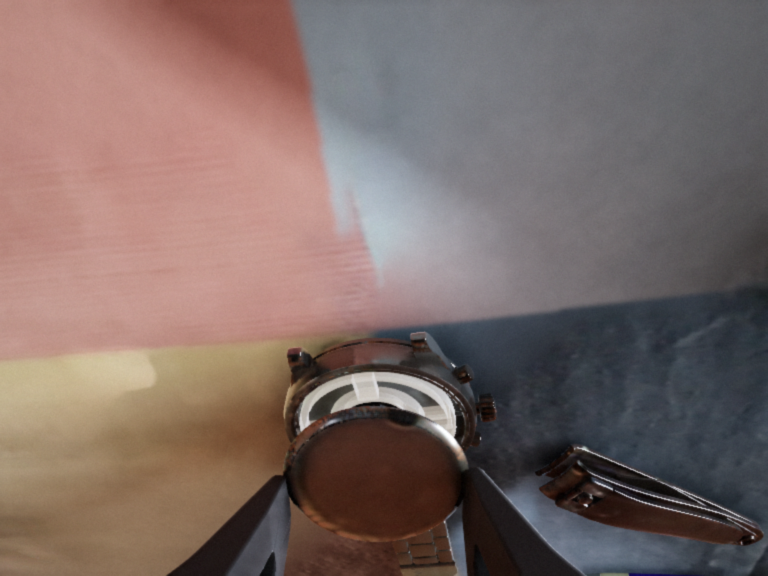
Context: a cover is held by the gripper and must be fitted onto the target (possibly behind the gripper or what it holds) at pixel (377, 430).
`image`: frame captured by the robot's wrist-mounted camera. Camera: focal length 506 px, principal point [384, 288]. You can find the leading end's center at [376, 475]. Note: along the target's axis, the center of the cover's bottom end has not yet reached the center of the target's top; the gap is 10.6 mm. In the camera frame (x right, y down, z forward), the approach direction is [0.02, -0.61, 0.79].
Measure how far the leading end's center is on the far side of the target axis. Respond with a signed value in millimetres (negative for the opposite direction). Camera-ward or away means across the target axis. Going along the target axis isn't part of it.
+1
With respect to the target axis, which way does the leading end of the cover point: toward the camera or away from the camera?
away
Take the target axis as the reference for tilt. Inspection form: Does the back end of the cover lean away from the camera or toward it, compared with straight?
The back end leans 11° toward the camera.
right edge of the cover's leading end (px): [467, 478]
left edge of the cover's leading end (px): [284, 471]
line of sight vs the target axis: 54 degrees
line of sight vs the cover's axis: 48 degrees
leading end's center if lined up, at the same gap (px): [375, 472]
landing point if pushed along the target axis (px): [377, 433]
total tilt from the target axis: 11 degrees
